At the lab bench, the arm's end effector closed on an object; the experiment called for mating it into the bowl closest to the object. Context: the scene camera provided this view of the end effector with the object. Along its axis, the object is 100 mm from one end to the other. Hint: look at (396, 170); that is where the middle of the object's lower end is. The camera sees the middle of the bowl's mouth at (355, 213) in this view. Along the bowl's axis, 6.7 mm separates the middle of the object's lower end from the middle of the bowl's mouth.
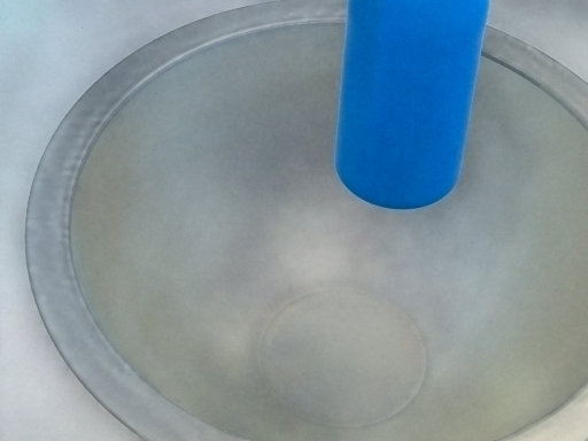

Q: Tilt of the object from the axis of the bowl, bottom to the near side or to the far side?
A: near side

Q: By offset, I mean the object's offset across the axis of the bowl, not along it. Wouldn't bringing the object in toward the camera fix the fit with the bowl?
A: Yes

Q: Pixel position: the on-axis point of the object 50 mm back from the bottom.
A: (417, 9)

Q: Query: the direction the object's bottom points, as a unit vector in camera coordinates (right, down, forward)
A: [-0.05, 0.71, 0.70]

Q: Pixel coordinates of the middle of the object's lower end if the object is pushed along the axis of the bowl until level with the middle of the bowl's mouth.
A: (393, 188)
